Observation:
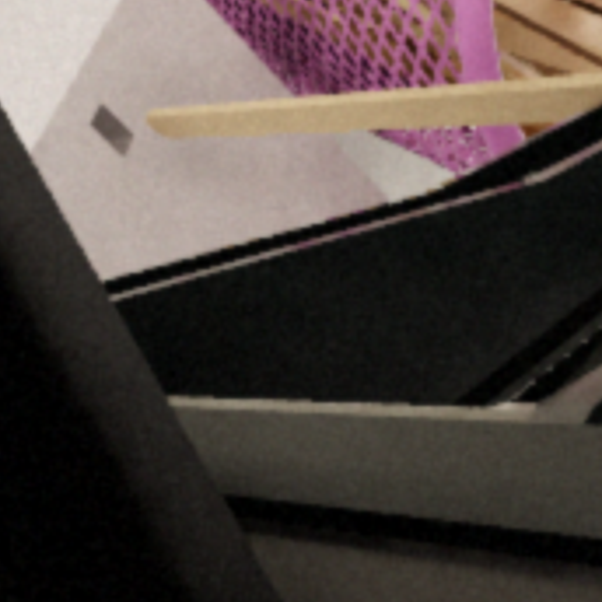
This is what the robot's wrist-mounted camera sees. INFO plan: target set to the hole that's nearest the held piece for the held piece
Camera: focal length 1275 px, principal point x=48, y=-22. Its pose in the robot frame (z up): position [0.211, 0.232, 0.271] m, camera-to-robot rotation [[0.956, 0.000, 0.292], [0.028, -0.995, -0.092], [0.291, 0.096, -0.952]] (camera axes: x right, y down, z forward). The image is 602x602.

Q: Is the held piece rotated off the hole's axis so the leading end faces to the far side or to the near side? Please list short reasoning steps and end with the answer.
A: Leading end at x=154, y=124
50 mm back along its center line: x=420, y=108
If it were straight, that would be at x=475, y=68
The difference has a component of 54.3 px to the near side
At about 5.88 px/mm, that's 54.3 / 5.88 = 9.2 mm
Its tail end leans asin(9.2 / 50) = 11° that way, so its leading end points to the far side
Answer: far side
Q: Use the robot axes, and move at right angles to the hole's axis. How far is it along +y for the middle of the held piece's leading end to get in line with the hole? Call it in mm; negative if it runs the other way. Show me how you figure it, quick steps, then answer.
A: Move toward the bottom of the picture ≈ -0.2 mm, along [0.13, -0.96, 0.26]
Move to the far side ≈ -2.6 mm, along [0.93, 0.02, -0.37]
y: -0.2 × -0.96 + -2.6 × 0.02 = 0.1 mm
Answer: 0.1
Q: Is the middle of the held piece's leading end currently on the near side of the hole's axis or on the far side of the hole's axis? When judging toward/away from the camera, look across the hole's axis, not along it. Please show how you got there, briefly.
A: Leading end at x=154, y=124, hole at x=112, y=130
Gap along the axis ≈ 5.6 mm
Pushed straight in, it lands at x=127, y=129
Its miss has a component of 14.7 px to the far side
Scale that way ≈ 5.55 px/mm
Offset = 14.7 / 5.55 = 2.6 mm
Answer: far side
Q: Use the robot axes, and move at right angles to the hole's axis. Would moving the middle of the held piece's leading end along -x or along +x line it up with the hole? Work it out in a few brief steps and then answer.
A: Move toward the bottom of the picture ≈ -0.2 mm, along [0.13, -0.96, 0.26]
Move to the far side ≈ -2.6 mm, along [0.93, 0.02, -0.37]
x: -0.2 × 0.13 + -2.6 × 0.93 = -2.4 mm
Answer: -x
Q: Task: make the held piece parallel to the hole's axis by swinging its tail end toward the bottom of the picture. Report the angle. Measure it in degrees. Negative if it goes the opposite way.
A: -3
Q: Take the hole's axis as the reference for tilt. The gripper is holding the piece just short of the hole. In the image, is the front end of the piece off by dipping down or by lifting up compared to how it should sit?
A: up
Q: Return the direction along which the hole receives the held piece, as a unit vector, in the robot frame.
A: [-0.35, -0.29, -0.89]
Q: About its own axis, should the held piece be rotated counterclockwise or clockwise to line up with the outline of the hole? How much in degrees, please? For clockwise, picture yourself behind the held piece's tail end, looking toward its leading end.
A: Can't tell exactly from this view: probably between 6° clockwise and 25° counterclockwise. A closer look or another angle would help.
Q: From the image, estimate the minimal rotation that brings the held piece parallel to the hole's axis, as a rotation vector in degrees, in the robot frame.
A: [-4, 10, -2]
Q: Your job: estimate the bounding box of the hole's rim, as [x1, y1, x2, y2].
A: [89, 102, 134, 157]
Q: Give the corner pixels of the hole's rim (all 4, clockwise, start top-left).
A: x=101, y=102, x=134, y=136, x=123, y=157, x=89, y=124
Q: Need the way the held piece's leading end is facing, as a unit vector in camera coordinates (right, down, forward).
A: [-0.46, 0.13, 0.88]
